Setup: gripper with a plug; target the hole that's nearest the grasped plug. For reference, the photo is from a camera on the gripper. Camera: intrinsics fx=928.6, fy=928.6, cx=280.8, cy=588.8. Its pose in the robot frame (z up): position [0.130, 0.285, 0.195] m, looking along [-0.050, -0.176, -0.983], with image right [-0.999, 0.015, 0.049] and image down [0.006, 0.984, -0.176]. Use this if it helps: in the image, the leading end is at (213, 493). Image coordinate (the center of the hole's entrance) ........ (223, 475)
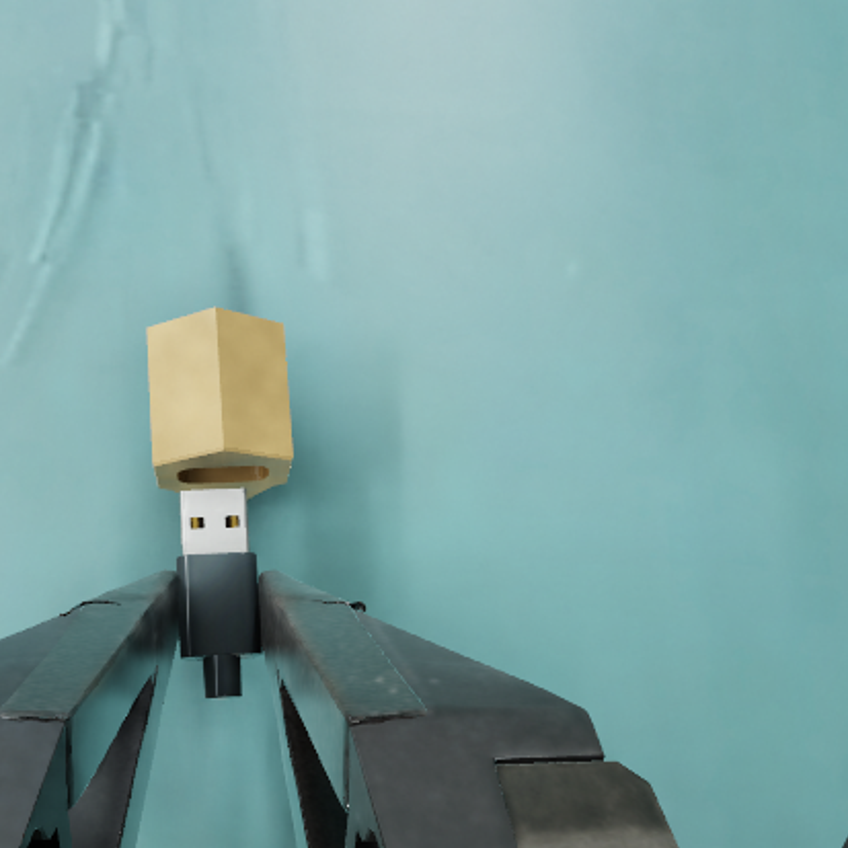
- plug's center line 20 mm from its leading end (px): (218, 602)
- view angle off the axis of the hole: 73°
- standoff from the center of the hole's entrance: 5 mm
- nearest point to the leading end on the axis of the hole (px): (224, 500)
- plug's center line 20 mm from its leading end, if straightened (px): (219, 602)
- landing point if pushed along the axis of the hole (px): (211, 466)

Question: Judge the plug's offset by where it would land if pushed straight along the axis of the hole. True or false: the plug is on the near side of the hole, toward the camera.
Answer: True

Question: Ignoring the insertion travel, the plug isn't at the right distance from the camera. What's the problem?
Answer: It's too close to the camera.

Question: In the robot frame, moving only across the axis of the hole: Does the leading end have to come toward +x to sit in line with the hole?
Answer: no

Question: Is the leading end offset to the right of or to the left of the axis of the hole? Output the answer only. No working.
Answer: left

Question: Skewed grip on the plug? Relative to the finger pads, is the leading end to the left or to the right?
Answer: left

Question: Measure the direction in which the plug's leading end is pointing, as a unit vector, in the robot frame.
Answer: [0.05, -1.00, -0.02]

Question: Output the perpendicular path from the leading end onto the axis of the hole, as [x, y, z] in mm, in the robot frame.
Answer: [-2.0, -0.1, -5.5]
